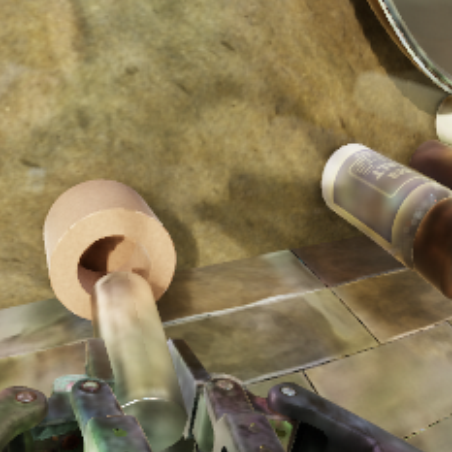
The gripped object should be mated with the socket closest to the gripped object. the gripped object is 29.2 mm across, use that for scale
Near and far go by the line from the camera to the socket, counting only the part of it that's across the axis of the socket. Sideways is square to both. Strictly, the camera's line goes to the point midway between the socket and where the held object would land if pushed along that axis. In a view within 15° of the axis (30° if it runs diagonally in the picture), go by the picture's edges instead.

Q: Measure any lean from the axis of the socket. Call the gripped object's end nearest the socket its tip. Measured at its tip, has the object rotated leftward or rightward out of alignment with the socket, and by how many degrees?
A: Rightward, 5.3°
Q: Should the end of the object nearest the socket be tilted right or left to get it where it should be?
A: left
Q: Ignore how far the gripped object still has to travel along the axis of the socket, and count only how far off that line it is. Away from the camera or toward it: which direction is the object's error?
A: Away from the camera.
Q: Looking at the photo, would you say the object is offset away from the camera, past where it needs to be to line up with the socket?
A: Yes
